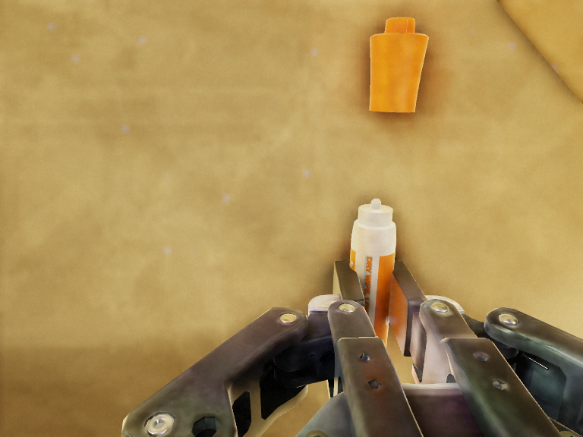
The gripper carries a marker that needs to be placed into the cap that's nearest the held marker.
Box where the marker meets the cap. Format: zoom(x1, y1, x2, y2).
zoom(270, 50, 520, 300)
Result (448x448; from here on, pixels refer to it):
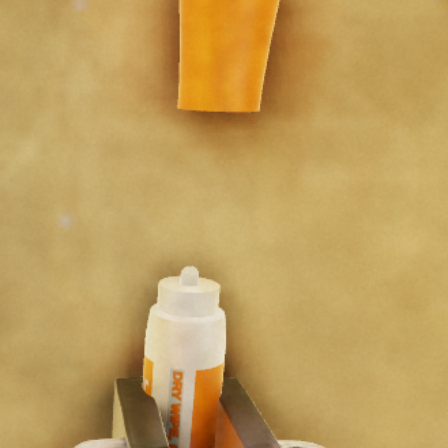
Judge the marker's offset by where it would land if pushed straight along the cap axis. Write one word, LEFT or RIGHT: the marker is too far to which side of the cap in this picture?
LEFT
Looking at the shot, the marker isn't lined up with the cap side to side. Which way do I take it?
Right
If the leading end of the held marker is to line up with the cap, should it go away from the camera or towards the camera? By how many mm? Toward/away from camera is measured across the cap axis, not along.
Unclear from this view: somewhere between 5 mm towards and 14 mm away. A closer look or another angle would help.
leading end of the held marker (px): (190, 266)
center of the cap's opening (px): (218, 109)
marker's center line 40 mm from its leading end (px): (177, 436)
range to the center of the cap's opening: 14.7 cm
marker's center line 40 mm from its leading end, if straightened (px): (174, 435)
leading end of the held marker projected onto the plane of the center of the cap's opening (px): (205, 108)
